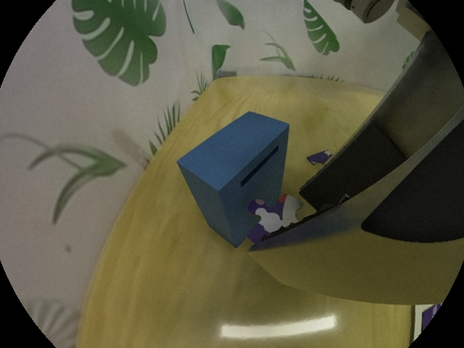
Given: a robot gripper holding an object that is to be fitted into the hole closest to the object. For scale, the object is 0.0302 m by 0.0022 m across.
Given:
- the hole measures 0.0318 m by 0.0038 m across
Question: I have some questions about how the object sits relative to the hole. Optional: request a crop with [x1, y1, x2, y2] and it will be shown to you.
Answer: [150, 100, 360, 310]
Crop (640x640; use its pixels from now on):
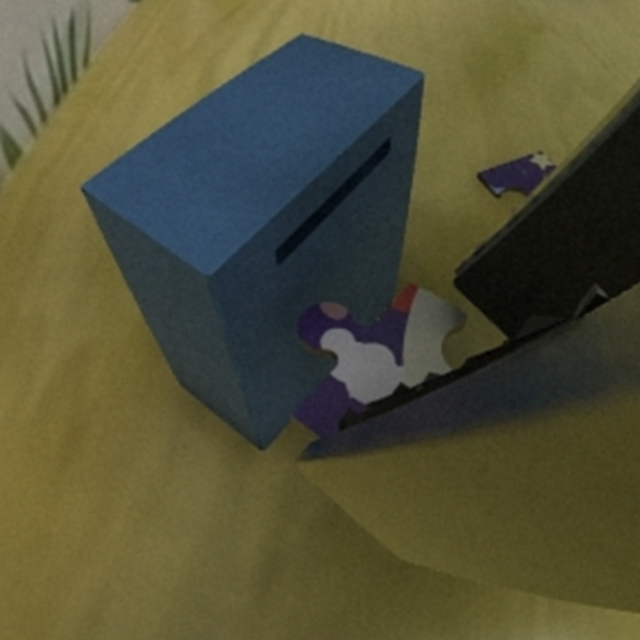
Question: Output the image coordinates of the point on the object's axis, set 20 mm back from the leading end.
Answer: (407, 379)
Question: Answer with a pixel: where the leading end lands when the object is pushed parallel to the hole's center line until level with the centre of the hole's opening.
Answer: (289, 305)
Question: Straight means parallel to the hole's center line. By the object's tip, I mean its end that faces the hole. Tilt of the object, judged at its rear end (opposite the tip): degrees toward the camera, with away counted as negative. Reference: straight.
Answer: 4.5°
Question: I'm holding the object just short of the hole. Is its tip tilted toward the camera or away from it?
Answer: Away from the camera.
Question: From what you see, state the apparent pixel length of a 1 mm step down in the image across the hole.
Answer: 6.3
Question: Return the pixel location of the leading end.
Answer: (304, 314)
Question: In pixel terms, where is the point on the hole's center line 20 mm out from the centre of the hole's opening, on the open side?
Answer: (452, 252)
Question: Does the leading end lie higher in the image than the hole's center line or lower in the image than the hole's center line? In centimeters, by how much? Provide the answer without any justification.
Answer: Lower, 1.94 cm
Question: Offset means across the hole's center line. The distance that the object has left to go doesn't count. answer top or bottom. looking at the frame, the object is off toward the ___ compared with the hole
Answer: bottom
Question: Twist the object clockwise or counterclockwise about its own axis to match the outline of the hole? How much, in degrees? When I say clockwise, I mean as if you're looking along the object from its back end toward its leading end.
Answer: Counterclockwise, 1.9 deg
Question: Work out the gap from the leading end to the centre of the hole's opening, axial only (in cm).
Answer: 0.32 cm
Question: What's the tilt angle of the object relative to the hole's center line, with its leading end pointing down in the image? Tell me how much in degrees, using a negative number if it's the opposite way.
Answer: 0.7
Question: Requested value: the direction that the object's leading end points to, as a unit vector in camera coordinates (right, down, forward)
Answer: [-0.71, -0.40, 0.58]
